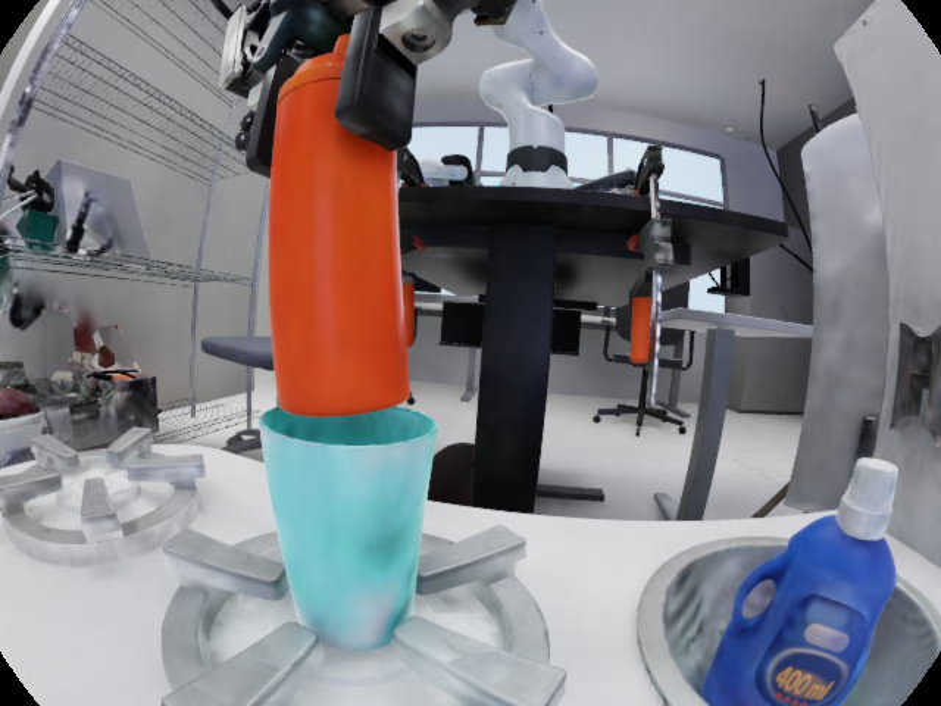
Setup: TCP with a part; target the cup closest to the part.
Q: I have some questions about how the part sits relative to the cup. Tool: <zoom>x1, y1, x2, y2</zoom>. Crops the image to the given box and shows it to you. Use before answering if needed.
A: <zoom>40, 70, 590, 620</zoom>
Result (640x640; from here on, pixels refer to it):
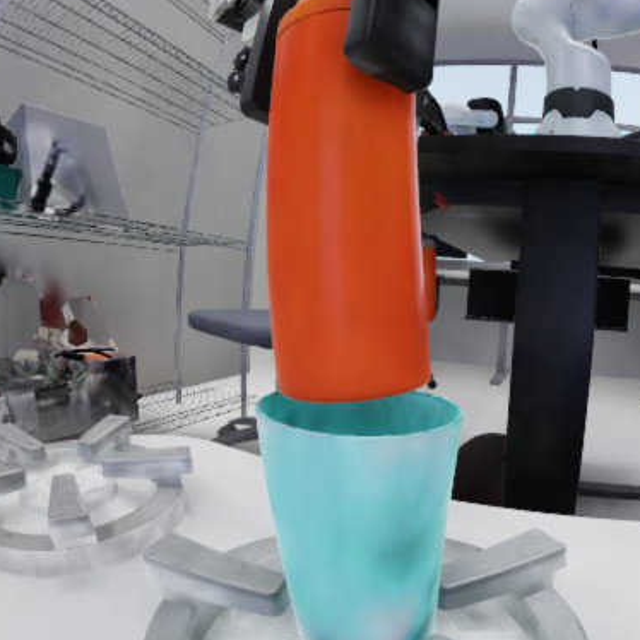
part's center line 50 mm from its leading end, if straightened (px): (371, 168)
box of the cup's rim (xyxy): [261, 385, 457, 437]
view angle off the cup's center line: 75.8°
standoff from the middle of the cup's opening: 5 mm
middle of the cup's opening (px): (359, 405)
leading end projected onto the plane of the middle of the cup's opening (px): (354, 405)
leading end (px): (354, 385)

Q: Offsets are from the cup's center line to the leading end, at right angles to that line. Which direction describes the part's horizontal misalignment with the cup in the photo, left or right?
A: Left

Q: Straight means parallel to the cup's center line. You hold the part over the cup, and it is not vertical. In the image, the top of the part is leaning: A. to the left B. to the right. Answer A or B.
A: A

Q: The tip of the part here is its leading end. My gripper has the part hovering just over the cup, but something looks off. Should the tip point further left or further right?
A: Further left.
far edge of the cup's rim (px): (359, 385)
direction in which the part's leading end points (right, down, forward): [0.04, 0.99, 0.10]
